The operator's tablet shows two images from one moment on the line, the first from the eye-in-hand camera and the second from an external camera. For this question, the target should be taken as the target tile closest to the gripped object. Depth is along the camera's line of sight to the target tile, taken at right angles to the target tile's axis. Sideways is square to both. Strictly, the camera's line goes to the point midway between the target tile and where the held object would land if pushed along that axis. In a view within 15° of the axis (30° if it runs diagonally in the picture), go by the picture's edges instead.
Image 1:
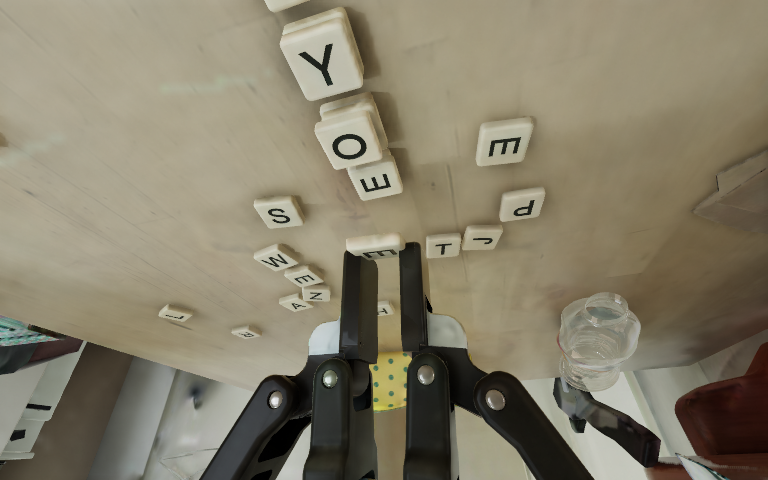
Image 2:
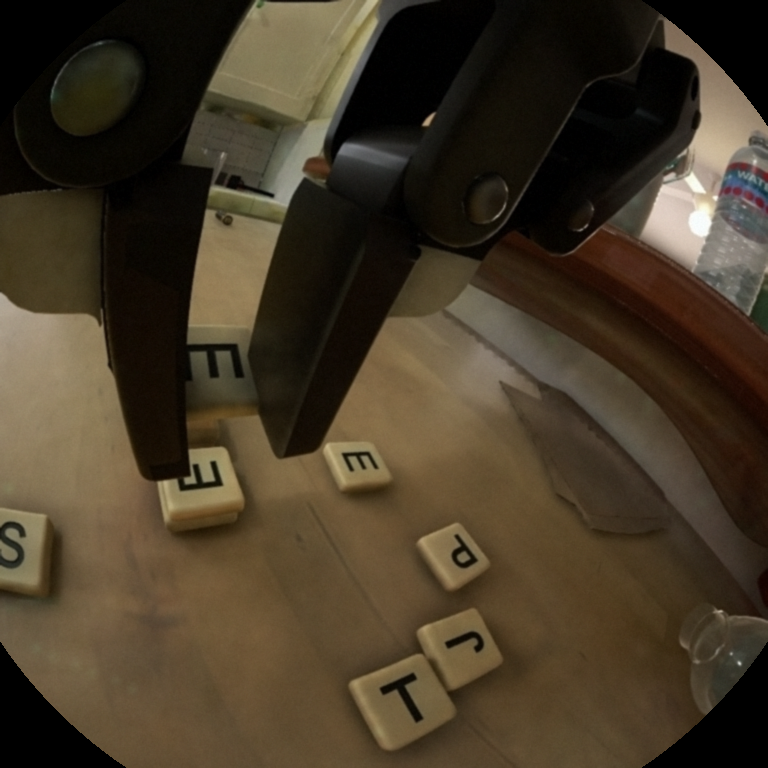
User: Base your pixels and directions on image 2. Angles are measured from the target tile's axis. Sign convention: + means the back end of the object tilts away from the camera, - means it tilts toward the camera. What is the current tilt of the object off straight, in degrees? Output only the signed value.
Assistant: -18
